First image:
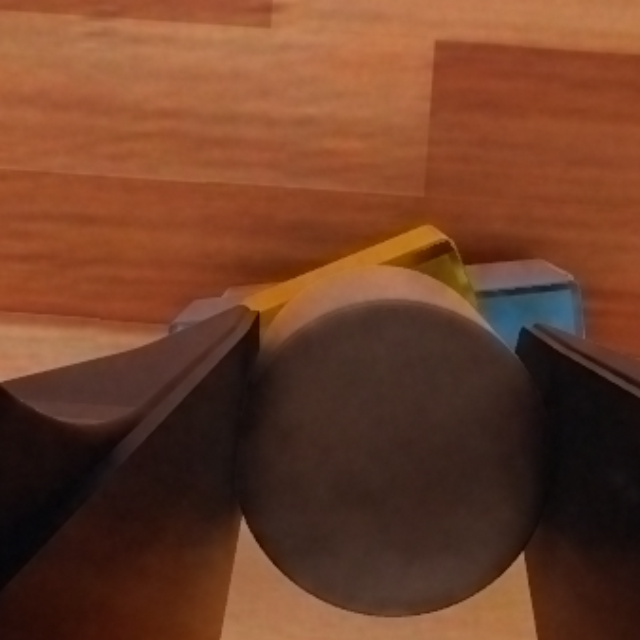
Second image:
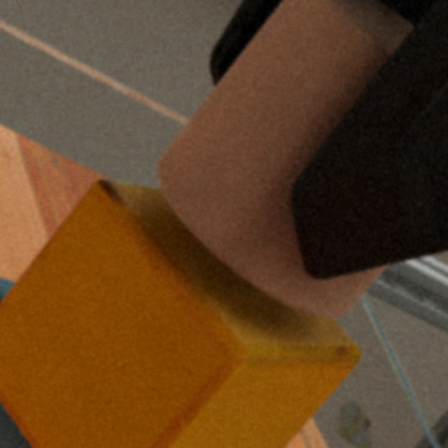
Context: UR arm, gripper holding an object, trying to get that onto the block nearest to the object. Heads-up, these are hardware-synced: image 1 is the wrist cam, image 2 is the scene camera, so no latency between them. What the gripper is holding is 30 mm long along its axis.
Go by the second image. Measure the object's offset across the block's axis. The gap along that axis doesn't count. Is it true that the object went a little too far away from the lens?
No

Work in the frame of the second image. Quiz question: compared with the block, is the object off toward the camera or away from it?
Toward it

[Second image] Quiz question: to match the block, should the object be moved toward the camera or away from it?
Away from it

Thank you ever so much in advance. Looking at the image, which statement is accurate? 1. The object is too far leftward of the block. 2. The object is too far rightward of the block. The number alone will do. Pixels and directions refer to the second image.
1

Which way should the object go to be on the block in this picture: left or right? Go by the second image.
right

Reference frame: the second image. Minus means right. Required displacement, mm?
-1 mm
